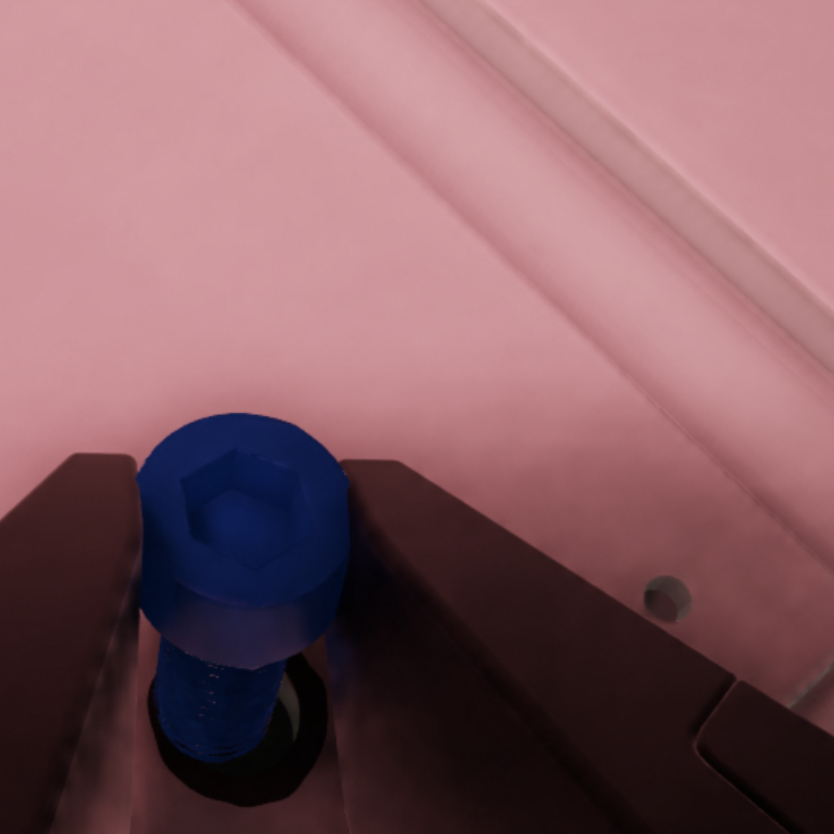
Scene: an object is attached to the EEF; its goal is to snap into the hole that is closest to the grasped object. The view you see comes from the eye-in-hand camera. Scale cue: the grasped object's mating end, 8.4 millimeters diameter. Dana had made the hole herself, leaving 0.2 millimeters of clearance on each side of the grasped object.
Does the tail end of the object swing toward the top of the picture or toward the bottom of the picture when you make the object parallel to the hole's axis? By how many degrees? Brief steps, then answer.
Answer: Leading end at (211, 705)
20 mm back along its center line: (234, 572)
If it were straight, that would be at (216, 645)
The difference has a component of 74.3 px toward the top of the picture
At about 16.5 px/mm, that's 74.3 / 16.5 = 4.5 mm
Its tail end leans asin(4.5 / 20) = 13° that way, so its leading end points toward the bottom of the picture
Final answer: Down, 13°
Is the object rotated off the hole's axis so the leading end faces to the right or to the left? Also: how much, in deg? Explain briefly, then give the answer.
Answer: Leading end at (211, 705)
20 mm back along its center line: (234, 572)
If it were straight, that would be at (216, 645)
The difference has a component of 21.6 px to the right
At about 16.65 px/mm, that's 21.6 / 16.65 = 1.3 mm
Its tail end leans asin(1.3 / 20) = 4° that way, so its leading end points to the left
Final answer: Left, 4°
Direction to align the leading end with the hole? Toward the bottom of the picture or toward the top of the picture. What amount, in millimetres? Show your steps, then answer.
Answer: Leading end at (211, 705), hole at (237, 711)
Gap along the axis ≈ 2.2 mm
Pushed straight in, it lands at (211, 711)
Its miss has a component of 0.4 px toward the top of the picture
Scale that way ≈ 14.36 px/mm
Offset = 0.4 / 14.36 = 0.0 mm
Final answer: 0.0 mm
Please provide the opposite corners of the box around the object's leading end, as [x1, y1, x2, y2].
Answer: [152, 650, 271, 762]
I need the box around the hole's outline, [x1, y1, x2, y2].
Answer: [176, 649, 300, 775]
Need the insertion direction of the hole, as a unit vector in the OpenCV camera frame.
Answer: [0.07, 0.41, 0.91]
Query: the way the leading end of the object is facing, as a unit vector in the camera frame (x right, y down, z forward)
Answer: [0.00, 0.61, 0.79]
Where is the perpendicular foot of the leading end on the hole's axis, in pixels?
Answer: (238, 705)
